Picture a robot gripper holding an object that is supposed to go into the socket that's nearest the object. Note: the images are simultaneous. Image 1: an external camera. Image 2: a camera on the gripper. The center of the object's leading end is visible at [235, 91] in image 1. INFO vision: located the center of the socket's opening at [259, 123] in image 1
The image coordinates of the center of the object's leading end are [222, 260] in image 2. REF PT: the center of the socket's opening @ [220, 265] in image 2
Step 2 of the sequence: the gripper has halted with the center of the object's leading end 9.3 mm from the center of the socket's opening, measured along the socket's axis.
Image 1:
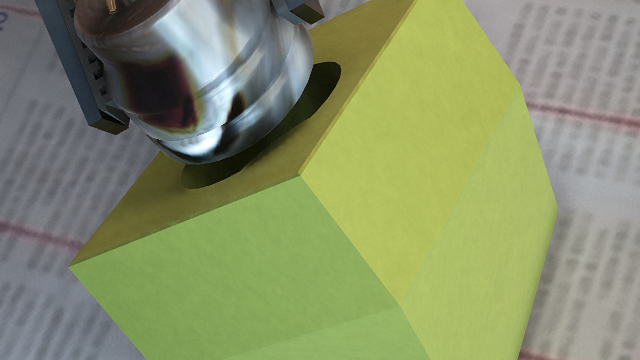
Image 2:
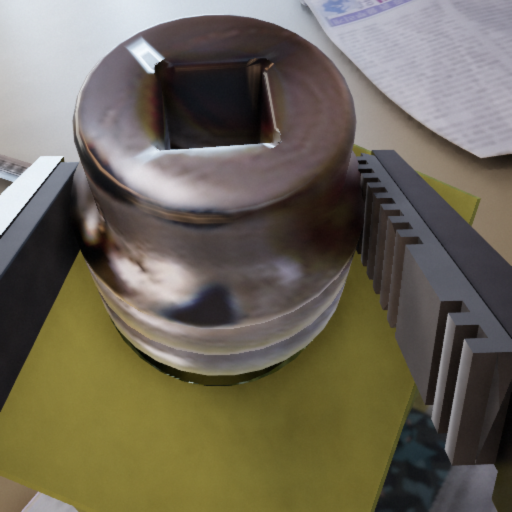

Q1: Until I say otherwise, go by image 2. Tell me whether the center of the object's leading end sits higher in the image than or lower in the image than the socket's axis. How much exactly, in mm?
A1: lower, 1 mm
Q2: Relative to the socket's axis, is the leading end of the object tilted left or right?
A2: right
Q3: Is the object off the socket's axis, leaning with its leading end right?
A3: yes
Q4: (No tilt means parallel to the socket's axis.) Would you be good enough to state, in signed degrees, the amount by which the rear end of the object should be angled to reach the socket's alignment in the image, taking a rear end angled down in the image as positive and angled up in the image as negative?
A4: +19.9°
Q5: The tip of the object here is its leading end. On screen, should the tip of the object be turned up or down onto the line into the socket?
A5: up
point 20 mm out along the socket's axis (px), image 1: [207, 55]
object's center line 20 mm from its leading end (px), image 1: [185, 33]
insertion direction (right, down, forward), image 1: [0.57, 0.75, 0.32]
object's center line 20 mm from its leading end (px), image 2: [219, 191]
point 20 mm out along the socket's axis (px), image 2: [224, 243]
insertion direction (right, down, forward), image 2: [-0.10, 0.19, 0.98]
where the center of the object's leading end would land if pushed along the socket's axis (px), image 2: [220, 269]
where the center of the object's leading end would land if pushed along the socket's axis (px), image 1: [259, 122]
